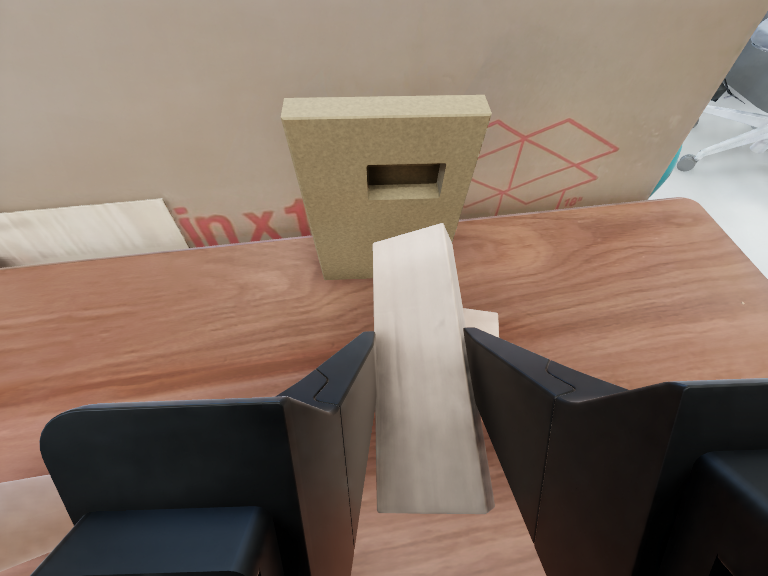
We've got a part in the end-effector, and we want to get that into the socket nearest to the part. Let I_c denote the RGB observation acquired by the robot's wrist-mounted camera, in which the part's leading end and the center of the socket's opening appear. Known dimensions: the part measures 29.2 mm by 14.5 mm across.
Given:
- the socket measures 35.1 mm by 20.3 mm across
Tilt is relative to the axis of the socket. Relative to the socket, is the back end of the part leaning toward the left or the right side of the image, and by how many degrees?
Toward the left side, 2 degrees

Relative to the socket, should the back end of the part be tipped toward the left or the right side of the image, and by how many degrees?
Toward the right side, 2 degrees

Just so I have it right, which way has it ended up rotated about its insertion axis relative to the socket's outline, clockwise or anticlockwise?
Anticlockwise

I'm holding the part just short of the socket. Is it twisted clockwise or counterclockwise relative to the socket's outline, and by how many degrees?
Counterclockwise, 24 degrees.
